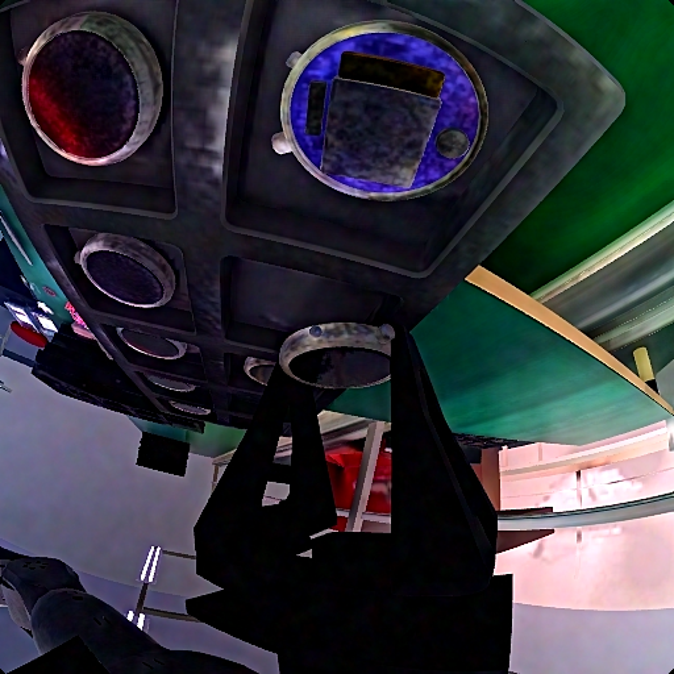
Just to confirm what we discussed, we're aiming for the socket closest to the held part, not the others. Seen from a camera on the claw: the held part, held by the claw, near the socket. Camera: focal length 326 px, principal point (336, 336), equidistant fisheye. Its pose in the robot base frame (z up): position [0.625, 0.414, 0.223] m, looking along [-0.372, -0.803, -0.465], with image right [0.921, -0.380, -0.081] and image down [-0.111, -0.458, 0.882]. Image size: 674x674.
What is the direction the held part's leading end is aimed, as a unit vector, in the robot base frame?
[-0.07, 0.04, -1.00]

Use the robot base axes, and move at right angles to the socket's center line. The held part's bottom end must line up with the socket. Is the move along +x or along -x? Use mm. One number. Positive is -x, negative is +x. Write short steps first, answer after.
Move right ≈ -18.2 mm, along [0.88, -0.48, 0.00]
Move to the far side ≈ 4.9 mm, along [-0.48, -0.88, 0.00]
x: -18.2 × 0.88 + 4.9 × -0.48 = -18.4 mm
Final answer: 18.4

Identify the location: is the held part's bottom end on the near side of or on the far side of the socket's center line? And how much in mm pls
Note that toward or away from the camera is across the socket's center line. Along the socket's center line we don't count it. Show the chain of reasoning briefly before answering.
Leading end at (342, 349), socket at (297, 324)
Gap along the axis ≈ 11.0 mm
Pushed straight in, it lands at (344, 323)
Its miss has a component of 6.2 px to the near side
Scale that way ≈ 1.28 px/mm
Offset = 6.2 / 1.28 = 4.8 mm
Final answer: near side, 4.8 mm

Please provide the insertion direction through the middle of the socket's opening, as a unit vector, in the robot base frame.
[0.00, 0.00, -1.00]

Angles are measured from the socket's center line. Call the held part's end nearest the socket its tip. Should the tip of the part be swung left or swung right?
It should be swung right.

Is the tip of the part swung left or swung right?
It's swung left.

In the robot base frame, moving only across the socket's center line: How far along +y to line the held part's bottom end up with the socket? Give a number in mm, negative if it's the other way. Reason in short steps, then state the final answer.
Move right ≈ -18.2 mm, along [0.88, -0.48, 0.00]
Move to the far side ≈ 4.9 mm, along [-0.48, -0.88, 0.00]
y: -18.2 × -0.48 + 4.9 × -0.88 = 4.4 mm
Final answer: 4.4
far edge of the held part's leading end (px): (336, 371)
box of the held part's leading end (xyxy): [281, 318, 403, 371]
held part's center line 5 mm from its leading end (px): (342, 362)
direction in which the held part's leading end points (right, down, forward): [0.00, -0.89, 0.46]
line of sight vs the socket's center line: 61 degrees
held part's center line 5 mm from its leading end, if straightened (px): (341, 362)
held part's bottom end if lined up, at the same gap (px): (293, 349)
